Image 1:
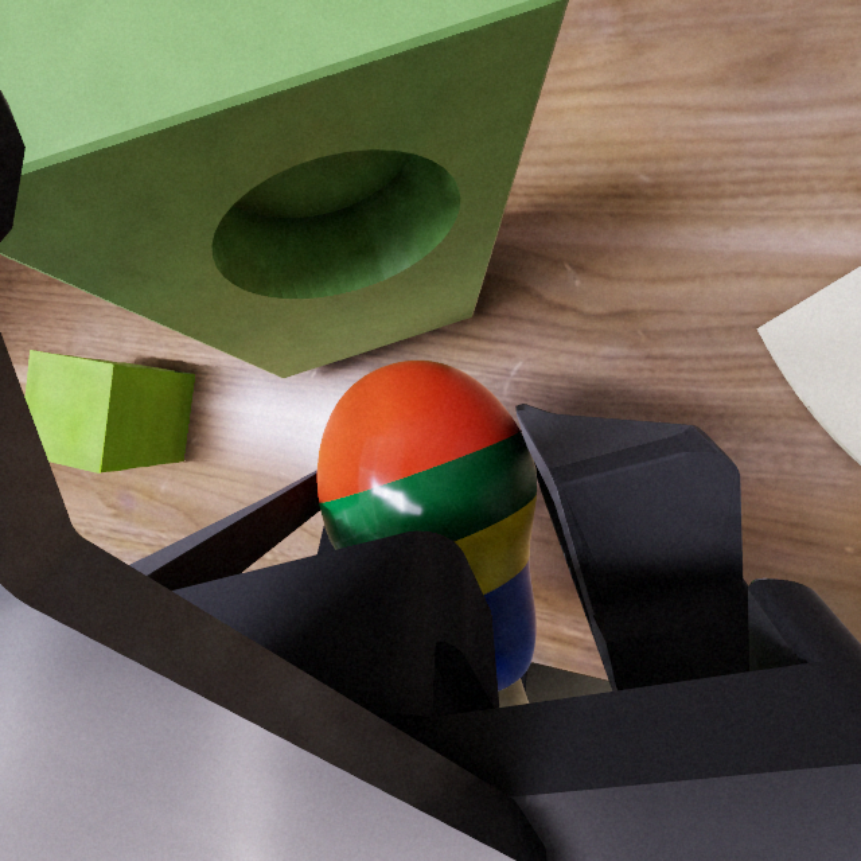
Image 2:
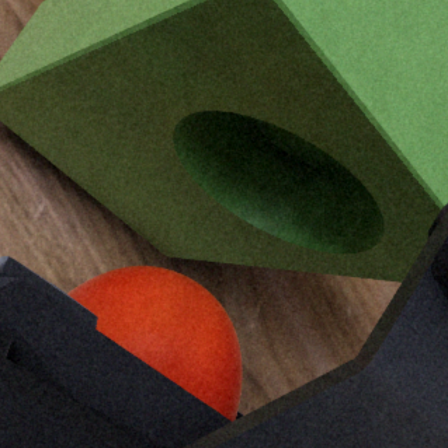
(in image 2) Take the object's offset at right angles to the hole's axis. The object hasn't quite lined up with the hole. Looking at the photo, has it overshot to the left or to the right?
It has overshot to the left.
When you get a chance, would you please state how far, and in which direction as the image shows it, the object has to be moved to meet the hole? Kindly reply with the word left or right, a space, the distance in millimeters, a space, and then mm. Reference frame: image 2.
right 7 mm
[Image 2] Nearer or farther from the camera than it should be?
farther
